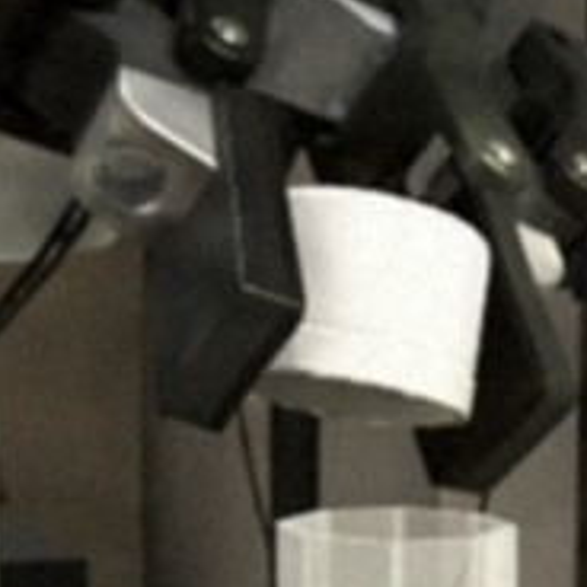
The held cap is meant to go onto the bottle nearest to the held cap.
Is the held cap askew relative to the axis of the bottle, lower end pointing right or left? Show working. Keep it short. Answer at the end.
Lower end at [335, 403]
20 mm back along its center line: [367, 242]
If it were straight, that would be at [339, 234]
The difference has a component of 27.2 px right
At about 8.28 px/mm, that's 27.2 / 8.28 = 3.3 mm
Its upper end leans asin(3.3 / 20) = 9° that way, so its lower end points left
Final answer: left
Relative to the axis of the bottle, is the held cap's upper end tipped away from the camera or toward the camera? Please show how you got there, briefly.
If it were straight, the held cap would be seen about 87° from end-on
It's seen about 97° from end-on
Its upper end leans 97 - 87 = 10° away from the camera, so its lower end points toward the camera
Final answer: away
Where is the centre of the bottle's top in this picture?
[396, 524]
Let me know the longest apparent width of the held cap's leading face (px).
268 px
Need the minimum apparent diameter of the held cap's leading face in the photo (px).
32 px
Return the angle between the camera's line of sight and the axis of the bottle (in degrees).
82 deg
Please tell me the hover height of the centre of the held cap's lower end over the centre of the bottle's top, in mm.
12.6 mm
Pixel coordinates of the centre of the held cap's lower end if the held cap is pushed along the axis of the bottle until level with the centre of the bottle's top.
[334, 509]
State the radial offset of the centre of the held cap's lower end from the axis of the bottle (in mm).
13.2 mm
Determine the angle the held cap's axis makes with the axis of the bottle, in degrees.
14 deg
